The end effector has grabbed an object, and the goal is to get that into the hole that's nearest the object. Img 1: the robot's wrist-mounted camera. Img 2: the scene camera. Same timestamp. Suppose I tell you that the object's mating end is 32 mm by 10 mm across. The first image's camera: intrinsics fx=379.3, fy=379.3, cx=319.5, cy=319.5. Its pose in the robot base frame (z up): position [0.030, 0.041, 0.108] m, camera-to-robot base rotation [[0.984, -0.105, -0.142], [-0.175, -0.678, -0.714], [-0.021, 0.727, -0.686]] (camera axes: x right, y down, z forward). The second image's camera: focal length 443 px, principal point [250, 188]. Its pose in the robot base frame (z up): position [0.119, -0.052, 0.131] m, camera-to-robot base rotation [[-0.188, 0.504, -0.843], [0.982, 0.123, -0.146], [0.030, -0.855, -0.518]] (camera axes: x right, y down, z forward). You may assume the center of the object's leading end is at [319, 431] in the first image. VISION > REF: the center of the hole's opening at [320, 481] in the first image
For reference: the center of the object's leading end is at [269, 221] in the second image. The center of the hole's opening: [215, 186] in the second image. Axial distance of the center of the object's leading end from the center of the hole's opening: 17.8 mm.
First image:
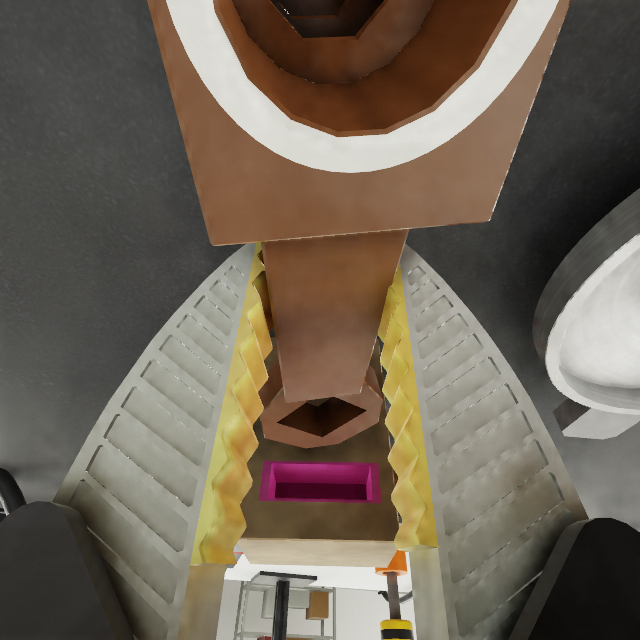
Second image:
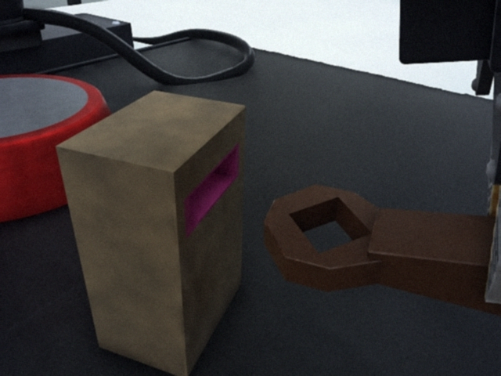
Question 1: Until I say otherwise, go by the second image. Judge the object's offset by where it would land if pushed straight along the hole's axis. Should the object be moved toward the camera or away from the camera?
toward the camera
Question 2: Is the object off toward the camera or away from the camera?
away from the camera
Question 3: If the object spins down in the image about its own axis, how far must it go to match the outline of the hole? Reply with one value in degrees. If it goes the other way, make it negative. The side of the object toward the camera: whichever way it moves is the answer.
-10
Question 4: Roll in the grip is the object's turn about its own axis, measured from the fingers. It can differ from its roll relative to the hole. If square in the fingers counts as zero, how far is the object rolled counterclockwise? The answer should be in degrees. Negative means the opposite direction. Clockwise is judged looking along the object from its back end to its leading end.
10
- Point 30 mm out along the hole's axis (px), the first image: [319, 438]
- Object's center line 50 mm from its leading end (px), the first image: [318, 319]
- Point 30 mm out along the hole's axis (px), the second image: [311, 207]
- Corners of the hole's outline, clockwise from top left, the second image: [235, 147], [235, 177], [190, 230], [189, 197]
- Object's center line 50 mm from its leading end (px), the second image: [444, 263]
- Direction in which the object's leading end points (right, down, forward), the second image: [-0.94, -0.20, 0.29]
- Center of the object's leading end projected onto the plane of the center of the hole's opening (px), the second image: [215, 208]
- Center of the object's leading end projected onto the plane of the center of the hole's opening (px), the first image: [320, 455]
